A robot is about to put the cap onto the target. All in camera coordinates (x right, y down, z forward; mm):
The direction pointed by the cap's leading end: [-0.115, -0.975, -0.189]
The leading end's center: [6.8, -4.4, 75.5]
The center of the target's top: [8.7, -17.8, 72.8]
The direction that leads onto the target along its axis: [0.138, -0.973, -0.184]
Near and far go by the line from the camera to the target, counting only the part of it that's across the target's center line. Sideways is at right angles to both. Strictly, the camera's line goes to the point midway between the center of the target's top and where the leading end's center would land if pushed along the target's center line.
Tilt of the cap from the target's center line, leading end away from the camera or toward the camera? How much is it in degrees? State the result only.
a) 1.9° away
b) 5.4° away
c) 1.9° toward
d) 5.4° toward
c
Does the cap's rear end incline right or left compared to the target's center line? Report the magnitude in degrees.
Right, 14.4°
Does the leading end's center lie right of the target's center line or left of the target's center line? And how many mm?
0.0 mm
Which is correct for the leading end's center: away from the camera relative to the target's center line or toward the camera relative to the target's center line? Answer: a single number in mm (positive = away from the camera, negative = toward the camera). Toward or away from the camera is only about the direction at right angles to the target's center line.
+0.2
